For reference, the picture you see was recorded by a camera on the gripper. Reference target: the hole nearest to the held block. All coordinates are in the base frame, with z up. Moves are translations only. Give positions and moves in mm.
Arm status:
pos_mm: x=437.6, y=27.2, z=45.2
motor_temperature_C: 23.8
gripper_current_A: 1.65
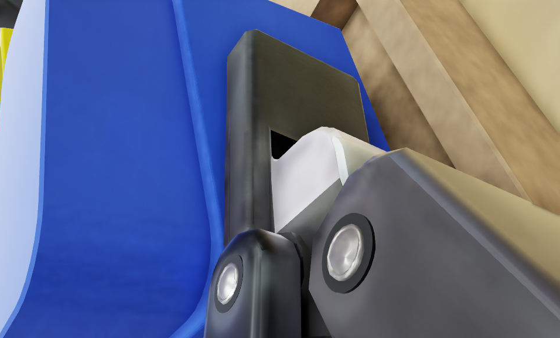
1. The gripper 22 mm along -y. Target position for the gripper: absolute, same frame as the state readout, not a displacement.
x=437.6, y=5.2, z=45.2

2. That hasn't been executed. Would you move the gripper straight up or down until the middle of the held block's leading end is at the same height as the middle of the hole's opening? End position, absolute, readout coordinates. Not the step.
x=437.6, y=27.2, z=38.9

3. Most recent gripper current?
1.65 A
